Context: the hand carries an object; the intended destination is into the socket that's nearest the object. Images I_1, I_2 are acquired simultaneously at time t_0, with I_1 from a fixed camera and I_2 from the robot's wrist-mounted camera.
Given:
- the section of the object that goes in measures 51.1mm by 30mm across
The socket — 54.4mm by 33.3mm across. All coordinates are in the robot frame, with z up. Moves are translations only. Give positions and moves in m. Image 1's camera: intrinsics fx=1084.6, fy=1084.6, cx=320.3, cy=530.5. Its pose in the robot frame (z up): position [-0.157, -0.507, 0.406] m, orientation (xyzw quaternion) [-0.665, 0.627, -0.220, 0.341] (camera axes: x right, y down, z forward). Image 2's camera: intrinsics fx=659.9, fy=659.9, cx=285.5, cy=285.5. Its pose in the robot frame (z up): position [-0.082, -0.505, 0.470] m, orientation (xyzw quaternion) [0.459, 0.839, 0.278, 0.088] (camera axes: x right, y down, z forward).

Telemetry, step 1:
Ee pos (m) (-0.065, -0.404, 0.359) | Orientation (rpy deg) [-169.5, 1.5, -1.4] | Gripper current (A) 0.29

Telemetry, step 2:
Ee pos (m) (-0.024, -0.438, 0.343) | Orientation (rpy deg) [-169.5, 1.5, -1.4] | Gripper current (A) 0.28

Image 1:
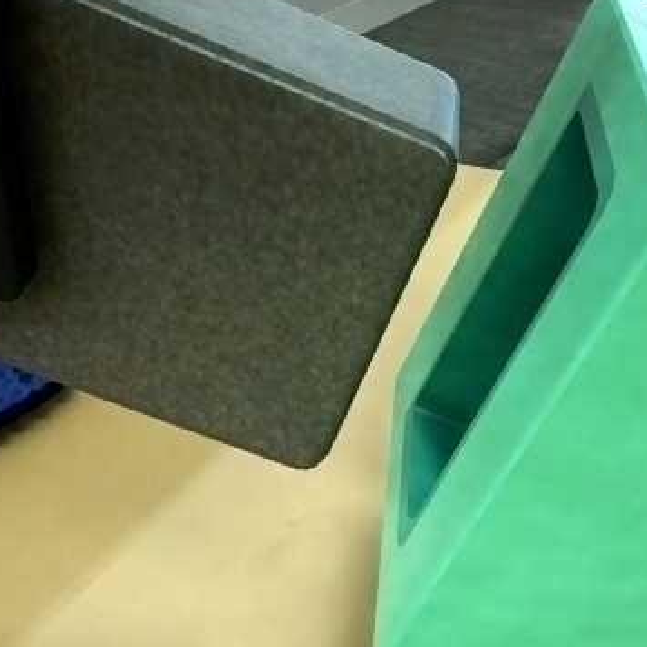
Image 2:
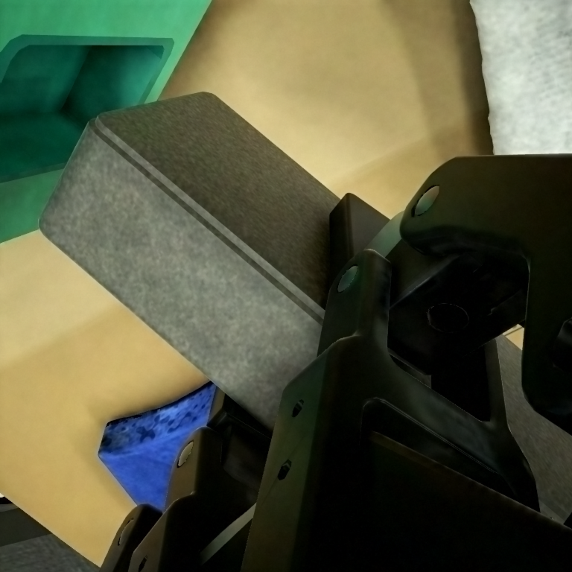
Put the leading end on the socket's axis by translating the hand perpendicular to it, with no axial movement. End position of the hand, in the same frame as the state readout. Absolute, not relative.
(-0.024, -0.438, 0.343)
